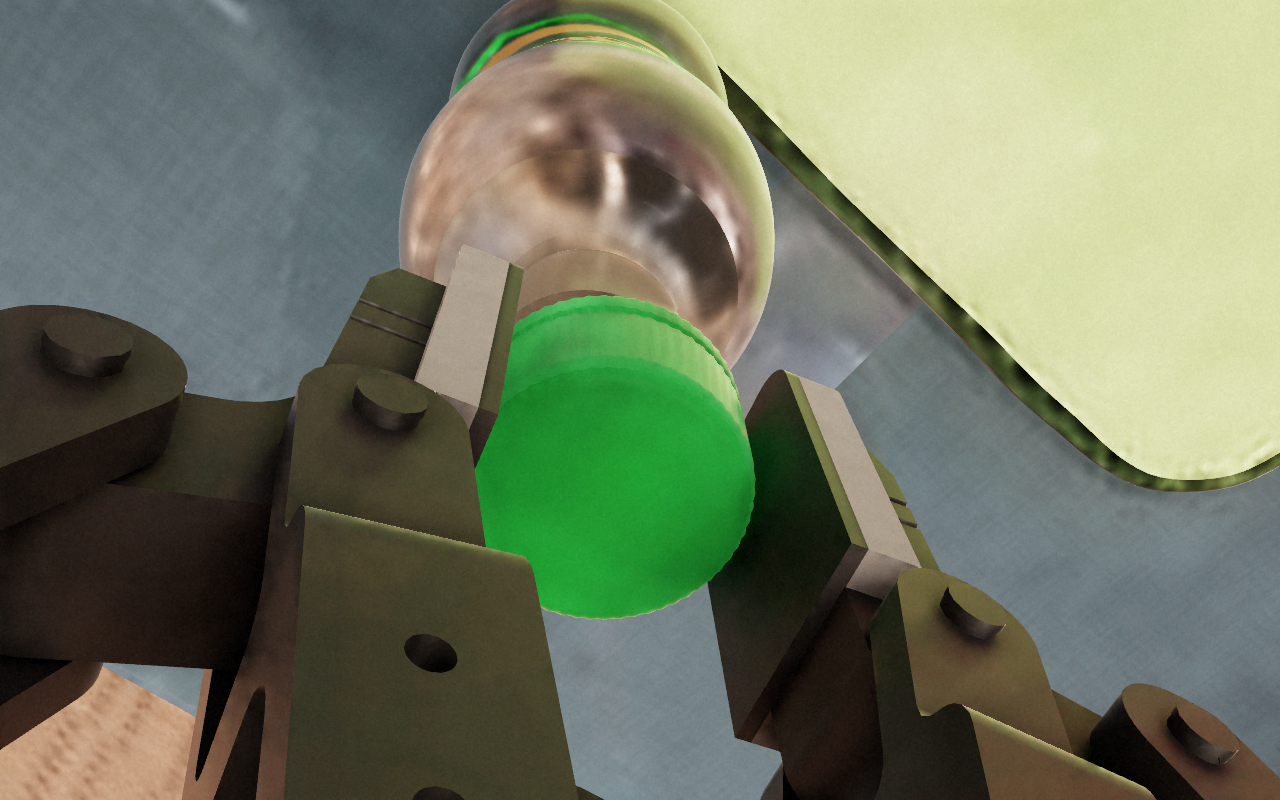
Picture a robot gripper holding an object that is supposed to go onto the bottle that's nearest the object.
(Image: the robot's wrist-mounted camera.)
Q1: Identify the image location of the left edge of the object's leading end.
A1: (464, 422)
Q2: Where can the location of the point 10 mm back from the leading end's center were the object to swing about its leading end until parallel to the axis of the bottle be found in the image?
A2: (603, 466)
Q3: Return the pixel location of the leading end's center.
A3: (603, 422)
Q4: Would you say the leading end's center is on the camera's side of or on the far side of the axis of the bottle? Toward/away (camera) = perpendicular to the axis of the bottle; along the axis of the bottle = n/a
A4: Camera's side
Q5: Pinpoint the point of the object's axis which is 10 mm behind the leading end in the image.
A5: (604, 465)
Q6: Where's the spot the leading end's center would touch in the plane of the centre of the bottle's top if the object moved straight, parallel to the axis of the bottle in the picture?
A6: (602, 367)
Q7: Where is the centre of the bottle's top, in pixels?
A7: (585, 387)
